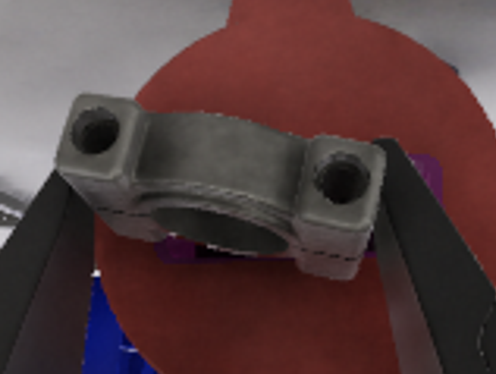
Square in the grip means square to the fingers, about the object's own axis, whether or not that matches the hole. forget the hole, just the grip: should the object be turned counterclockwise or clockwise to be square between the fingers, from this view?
counterclockwise
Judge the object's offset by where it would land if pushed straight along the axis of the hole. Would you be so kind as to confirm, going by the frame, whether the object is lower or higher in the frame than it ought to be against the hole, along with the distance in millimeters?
Lower, 3.7 mm
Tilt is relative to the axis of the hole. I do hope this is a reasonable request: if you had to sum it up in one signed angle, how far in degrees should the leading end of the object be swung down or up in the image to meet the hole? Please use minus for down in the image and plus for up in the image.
+6°
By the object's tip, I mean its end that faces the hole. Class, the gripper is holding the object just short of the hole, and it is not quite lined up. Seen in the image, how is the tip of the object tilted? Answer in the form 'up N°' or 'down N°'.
down 6°
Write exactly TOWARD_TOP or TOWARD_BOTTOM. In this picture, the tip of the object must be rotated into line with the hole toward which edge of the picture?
TOWARD_TOP
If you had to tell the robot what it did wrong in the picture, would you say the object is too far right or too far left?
I'd say it's too far left.
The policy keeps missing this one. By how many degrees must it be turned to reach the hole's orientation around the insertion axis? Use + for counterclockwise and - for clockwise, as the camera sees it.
13°
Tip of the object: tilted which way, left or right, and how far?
6° to the left
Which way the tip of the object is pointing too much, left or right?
It points too much to the left.
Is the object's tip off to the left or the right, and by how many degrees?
The left, 6°
